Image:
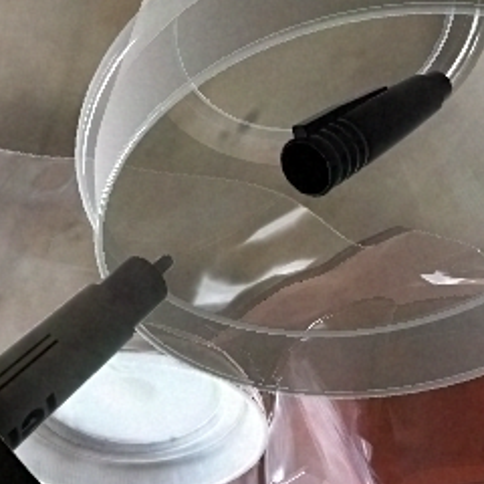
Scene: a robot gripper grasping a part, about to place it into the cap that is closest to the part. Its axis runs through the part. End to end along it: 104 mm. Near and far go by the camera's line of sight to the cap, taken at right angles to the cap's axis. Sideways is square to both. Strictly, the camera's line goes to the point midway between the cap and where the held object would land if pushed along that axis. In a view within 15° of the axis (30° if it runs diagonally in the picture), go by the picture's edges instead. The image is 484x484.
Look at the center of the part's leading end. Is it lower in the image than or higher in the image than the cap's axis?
Lower
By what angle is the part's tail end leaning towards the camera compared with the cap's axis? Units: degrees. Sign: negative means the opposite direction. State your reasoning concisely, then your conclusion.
If it were straight, the part would be seen about 56° from end-on
It's seen about 52° from end-on
Its tail end leans 56 - 52 = 4° towards the camera, so its leading end points away from the camera
Final answer: 4
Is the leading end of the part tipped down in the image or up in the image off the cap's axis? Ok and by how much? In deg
Up, 7°
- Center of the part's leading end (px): (170, 257)
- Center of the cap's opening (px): (305, 168)
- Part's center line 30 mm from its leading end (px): (48, 363)
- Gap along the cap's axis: 35.7 mm
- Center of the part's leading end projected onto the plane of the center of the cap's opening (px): (297, 178)
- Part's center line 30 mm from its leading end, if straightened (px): (30, 346)
